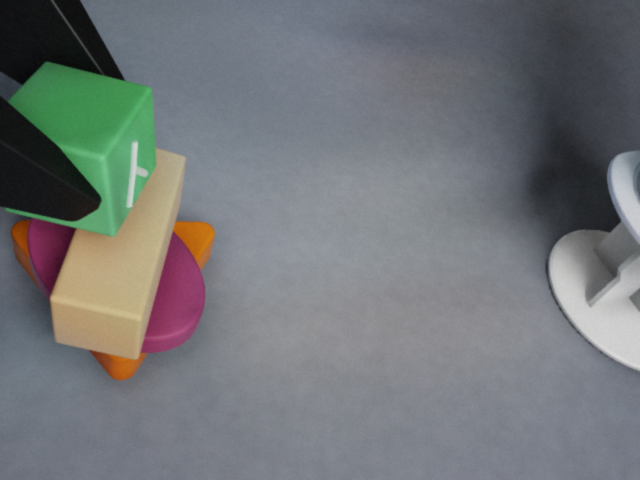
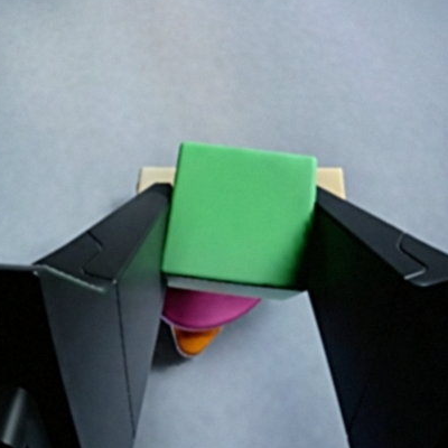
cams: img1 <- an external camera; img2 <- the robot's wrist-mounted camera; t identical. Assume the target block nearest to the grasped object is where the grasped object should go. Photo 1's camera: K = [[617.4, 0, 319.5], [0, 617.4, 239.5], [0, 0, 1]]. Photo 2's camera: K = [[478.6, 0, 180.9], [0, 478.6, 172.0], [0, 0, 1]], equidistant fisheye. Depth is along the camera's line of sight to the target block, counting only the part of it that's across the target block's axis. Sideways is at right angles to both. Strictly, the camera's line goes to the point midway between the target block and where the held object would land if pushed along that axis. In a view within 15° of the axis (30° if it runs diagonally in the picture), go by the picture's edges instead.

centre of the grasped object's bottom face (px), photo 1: [86, 187]
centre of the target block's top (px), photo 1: [125, 216]
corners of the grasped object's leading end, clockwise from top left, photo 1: [61, 141], [159, 165], [114, 240], [4, 212]
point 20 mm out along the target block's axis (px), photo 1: [127, 163]
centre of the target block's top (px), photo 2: [243, 203]
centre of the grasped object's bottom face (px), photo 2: [233, 239]
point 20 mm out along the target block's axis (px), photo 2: [255, 170]
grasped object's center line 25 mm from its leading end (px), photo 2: [241, 214]
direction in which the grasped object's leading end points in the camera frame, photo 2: [0.04, 0.33, 0.94]
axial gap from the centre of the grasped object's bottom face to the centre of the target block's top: 4 mm
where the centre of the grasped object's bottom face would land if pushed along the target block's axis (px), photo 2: [231, 243]
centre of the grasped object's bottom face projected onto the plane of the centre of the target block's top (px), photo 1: [86, 196]
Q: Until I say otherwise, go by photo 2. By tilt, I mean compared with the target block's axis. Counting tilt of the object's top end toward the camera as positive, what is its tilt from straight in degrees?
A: 8°
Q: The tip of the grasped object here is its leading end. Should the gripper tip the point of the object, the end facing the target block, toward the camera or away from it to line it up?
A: Toward the camera
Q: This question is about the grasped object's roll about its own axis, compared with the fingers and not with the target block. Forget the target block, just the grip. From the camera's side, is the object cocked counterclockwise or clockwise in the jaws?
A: clockwise
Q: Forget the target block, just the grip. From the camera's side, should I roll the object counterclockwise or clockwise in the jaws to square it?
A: counterclockwise
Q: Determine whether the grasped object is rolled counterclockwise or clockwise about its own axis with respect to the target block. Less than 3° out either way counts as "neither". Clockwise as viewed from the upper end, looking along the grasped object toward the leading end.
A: clockwise
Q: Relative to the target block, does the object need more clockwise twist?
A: No.
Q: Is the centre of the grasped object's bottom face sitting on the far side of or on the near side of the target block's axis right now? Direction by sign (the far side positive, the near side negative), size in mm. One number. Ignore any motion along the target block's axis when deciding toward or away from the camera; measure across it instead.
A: -12
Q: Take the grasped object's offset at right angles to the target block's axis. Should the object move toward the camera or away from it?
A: away
